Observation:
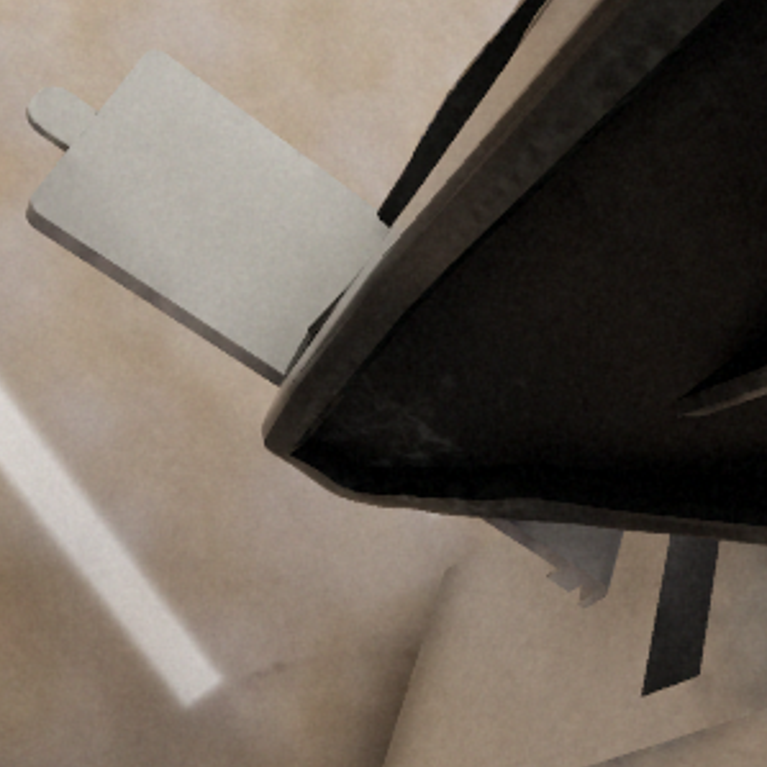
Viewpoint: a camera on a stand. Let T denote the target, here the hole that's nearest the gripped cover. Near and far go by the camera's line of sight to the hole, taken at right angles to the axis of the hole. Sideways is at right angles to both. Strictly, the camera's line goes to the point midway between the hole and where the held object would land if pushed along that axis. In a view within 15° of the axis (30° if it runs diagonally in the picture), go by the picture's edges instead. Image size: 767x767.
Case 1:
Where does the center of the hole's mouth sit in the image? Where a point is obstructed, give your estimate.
(687, 578)
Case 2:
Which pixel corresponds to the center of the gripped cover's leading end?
(624, 510)
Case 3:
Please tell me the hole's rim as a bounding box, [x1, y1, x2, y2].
[640, 468, 730, 697]
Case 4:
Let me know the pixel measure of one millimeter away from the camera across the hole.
5.0
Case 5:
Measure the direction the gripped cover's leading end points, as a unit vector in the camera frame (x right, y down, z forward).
[0.80, 0.49, 0.35]
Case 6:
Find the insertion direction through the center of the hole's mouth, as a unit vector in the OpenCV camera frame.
[0.75, 0.50, 0.43]
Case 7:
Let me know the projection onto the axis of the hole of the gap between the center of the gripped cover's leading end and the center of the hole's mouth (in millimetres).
9.6 mm
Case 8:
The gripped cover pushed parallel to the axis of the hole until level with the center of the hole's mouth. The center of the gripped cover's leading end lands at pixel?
(687, 557)
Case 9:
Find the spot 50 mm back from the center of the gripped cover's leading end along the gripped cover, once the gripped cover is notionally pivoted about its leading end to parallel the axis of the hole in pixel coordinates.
(211, 197)
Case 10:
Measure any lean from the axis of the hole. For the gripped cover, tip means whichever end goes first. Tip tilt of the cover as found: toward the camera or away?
As found, the tip is tilted 5° toward the camera.
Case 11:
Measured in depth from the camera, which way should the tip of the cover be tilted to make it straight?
Away from the camera
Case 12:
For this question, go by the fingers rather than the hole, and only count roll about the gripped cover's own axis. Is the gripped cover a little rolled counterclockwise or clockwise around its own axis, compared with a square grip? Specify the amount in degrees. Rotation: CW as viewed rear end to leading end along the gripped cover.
clockwise, 1°
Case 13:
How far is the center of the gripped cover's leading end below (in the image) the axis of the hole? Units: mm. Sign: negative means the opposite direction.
-1.8
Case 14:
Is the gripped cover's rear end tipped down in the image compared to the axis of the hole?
yes
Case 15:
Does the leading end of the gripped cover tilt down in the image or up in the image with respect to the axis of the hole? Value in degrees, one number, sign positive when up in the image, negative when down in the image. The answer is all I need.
2
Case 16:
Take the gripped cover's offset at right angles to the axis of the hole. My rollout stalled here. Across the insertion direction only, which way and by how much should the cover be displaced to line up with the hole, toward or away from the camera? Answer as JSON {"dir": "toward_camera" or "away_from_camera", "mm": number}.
{"dir": "toward_camera", "mm": 2.6}
